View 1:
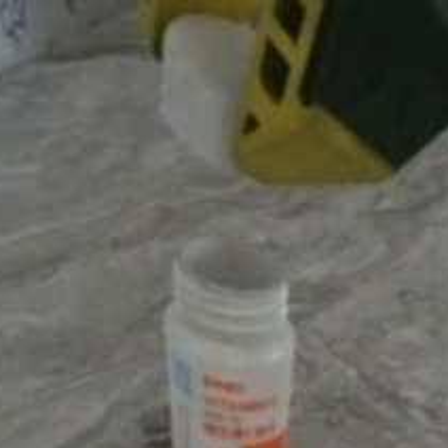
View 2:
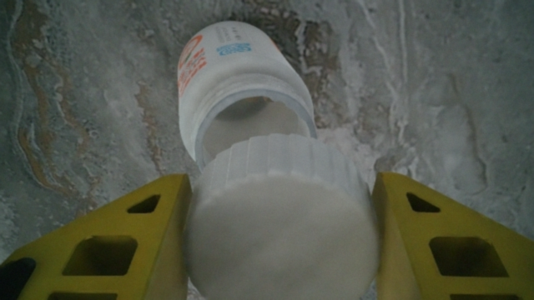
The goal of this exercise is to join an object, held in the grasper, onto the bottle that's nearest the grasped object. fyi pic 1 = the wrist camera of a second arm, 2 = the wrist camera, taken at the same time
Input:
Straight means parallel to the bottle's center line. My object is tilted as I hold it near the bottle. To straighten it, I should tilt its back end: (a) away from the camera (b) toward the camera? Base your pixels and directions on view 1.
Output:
a
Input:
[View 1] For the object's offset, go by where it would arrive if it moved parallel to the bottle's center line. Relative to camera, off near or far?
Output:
Far
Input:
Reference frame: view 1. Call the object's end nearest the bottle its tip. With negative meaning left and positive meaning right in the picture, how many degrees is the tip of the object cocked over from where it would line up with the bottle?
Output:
-9.0°
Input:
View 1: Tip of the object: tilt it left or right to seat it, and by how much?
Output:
Right by 9.0°
